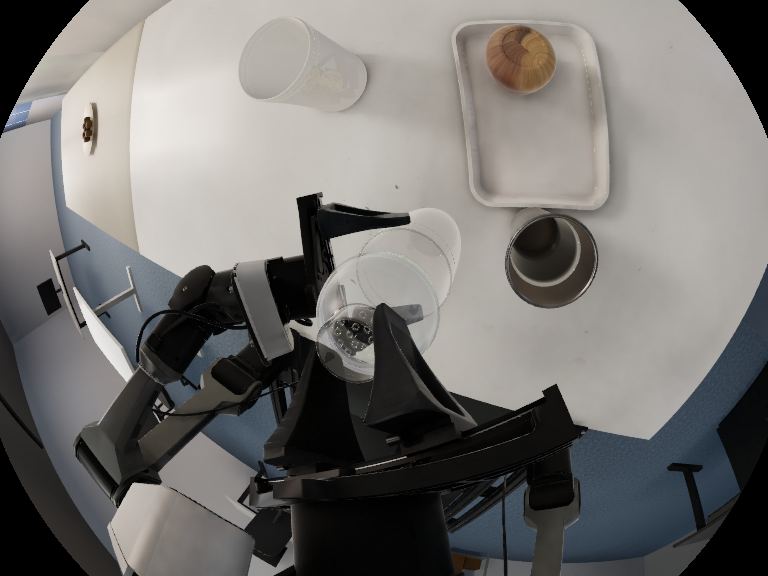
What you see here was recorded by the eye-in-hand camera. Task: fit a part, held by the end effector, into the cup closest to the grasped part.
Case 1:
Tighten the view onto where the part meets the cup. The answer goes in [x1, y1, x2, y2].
[250, 150, 520, 420]
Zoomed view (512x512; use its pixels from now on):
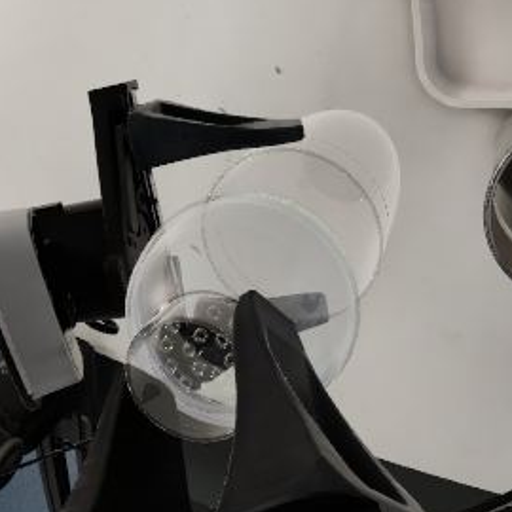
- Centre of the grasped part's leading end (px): [254, 292]
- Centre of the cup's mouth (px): [288, 240]
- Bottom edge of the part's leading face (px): [250, 381]
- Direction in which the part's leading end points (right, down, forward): [0.24, -0.27, 0.93]
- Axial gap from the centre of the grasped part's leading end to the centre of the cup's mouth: 37.1 mm
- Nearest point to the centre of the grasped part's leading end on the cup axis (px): [262, 277]
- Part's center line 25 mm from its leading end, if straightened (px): [232, 325]
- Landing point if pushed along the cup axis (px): [281, 255]

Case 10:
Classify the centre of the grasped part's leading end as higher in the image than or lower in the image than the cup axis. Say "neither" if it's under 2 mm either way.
Lower

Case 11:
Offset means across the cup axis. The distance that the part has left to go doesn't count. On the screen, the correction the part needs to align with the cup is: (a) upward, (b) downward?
(a) upward

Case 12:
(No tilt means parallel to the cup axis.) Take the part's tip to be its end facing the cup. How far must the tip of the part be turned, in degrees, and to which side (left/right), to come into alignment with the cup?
5 degrees, right

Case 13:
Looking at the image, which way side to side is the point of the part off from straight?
Left

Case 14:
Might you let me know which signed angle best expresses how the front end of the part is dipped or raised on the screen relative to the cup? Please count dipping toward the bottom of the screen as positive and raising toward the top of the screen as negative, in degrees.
+10°

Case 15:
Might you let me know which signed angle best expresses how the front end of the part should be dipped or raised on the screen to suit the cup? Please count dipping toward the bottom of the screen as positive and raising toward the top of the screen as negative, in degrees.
-10°

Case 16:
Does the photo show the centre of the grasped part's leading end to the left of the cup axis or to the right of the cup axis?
Left
